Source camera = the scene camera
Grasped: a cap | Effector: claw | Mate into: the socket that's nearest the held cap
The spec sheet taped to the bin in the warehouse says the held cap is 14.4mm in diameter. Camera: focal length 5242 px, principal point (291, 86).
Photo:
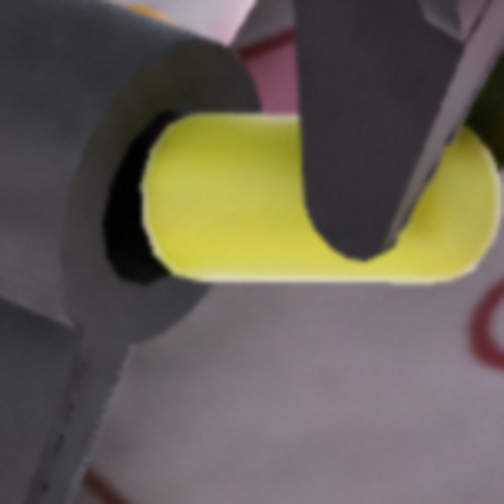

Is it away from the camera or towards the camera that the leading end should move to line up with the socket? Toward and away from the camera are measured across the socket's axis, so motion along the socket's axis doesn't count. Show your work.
Leading end at (193, 197), socket at (164, 194)
Gap along the axis ≈ 5.9 mm
Pushed straight in, it lands at (141, 176)
Its miss has a component of 28.2 px towards the camera
Scale that way ≈ 6.44 px/mm
Offset = 28.2 / 6.44 = 4.4 mm
Answer: Away
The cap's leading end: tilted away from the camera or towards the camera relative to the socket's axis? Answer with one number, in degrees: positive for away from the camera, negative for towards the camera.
8
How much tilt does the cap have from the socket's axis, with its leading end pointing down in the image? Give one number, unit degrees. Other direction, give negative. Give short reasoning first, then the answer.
Leading end at (193, 197)
20 mm back along its center line: (378, 199)
If it were straight, that would be at (377, 271)
The difference has a component of 67.1 px up in the image
At about 11.91 px/mm, that's 67.1 / 11.91 = 5.6 mm
Its back end leans asin(5.6 / 20) = 16° that way, so its leading end points down in the image
Answer: 16
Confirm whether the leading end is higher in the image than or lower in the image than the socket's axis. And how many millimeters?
Higher, 0.7 mm
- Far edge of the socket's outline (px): (213, 214)
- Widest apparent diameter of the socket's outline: 189 px
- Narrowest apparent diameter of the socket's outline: 106 px
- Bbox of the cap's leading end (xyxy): [141, 115, 244, 279]
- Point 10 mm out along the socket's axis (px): (253, 230)
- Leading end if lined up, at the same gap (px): (216, 215)
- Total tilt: 18 degrees
